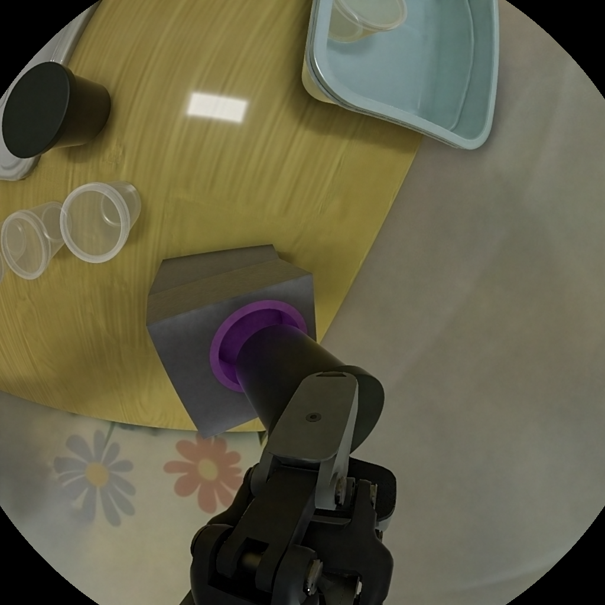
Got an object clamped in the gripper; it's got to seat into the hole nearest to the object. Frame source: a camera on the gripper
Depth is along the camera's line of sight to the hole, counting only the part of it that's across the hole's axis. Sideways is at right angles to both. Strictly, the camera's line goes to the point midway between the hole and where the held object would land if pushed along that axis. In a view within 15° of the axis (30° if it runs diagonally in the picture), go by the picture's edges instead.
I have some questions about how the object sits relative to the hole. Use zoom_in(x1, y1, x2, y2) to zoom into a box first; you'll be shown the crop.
zoom_in(170, 250, 350, 430)
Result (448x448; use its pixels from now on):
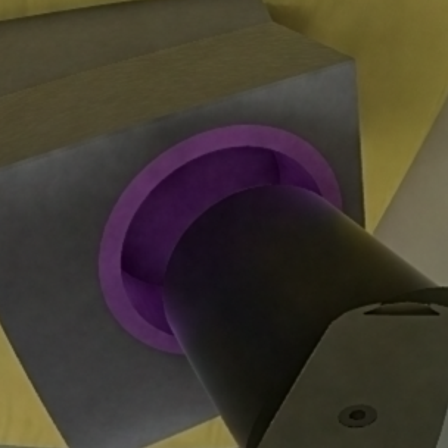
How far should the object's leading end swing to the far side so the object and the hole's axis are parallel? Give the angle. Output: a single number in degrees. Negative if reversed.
-5
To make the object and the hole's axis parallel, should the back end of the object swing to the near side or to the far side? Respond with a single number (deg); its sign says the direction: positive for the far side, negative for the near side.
+5
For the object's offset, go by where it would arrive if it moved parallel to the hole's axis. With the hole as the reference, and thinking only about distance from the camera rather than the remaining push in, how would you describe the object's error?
Further from the camera than the target
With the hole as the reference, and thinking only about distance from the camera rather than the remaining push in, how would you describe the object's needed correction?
Closer to the camera
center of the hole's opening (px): (229, 250)
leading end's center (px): (258, 275)
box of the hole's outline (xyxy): [120, 145, 325, 339]
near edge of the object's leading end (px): (203, 207)
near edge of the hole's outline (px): (168, 174)
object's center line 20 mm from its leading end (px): (289, 312)
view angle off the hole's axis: 39°
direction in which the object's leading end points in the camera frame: [-0.49, -0.28, 0.83]
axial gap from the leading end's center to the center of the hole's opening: 6.7 mm
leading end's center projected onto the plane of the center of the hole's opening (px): (247, 263)
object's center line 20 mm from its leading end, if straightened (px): (292, 316)
